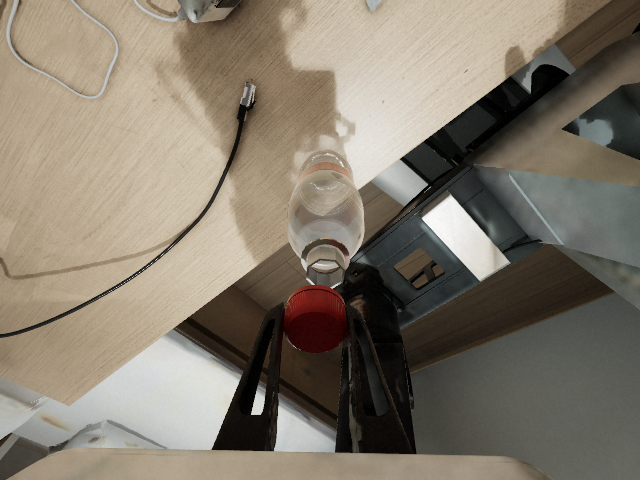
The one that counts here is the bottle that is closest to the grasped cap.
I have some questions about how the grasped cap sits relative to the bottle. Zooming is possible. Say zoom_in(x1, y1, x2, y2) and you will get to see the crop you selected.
zoom_in(250, 200, 390, 340)
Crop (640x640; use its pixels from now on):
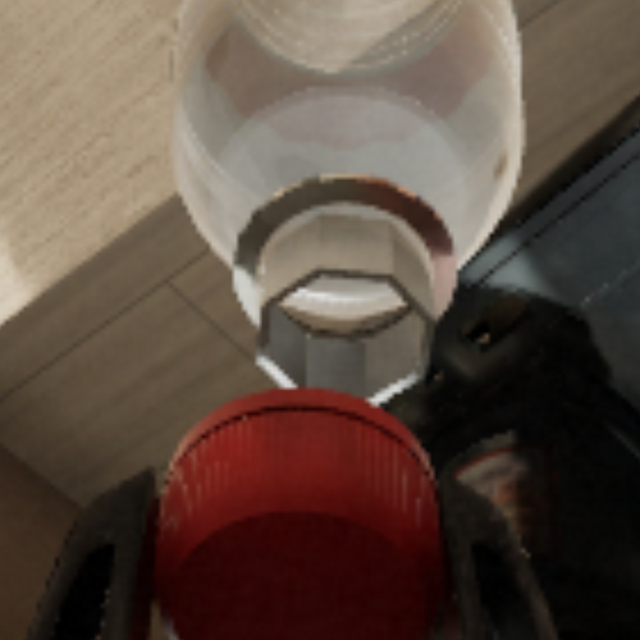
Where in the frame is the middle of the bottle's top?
(344, 340)
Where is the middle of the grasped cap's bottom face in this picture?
(300, 497)
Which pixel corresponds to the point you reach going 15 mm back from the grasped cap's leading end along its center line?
(297, 595)
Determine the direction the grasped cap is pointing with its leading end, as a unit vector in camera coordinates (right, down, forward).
[0.01, -0.45, 0.89]
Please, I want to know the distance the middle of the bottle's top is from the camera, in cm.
17.7 cm
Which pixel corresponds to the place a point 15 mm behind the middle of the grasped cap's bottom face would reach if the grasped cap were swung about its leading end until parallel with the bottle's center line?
(295, 603)
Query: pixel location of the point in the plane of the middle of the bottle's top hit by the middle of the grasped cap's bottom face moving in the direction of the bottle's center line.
(309, 316)
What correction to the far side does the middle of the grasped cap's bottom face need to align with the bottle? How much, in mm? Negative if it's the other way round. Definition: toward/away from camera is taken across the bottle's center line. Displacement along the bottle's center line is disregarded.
+3.9
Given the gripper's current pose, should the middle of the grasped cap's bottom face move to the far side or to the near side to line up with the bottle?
Far side
